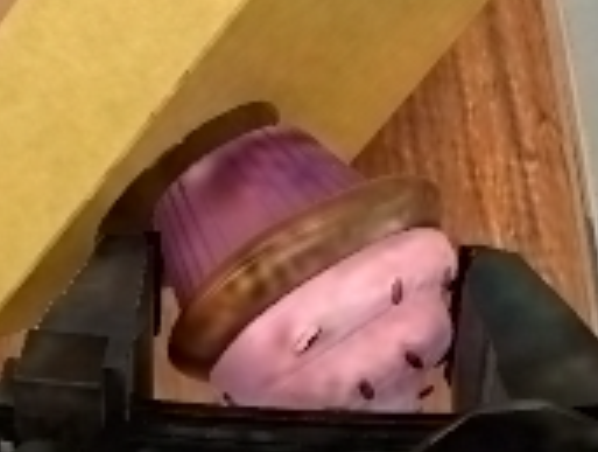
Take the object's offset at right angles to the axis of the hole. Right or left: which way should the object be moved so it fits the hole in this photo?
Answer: left
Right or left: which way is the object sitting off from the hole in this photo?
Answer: right
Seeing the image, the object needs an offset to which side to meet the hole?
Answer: The left
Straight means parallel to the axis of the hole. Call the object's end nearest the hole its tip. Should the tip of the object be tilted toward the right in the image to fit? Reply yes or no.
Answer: no
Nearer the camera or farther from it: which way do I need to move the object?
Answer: Nearer the camera.
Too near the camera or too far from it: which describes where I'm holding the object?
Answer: Too far from it.
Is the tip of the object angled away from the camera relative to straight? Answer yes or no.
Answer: yes
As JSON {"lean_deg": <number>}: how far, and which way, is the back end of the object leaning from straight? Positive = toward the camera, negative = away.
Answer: {"lean_deg": 3}
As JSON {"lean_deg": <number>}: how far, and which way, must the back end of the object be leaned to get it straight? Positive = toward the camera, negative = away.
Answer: {"lean_deg": -3}
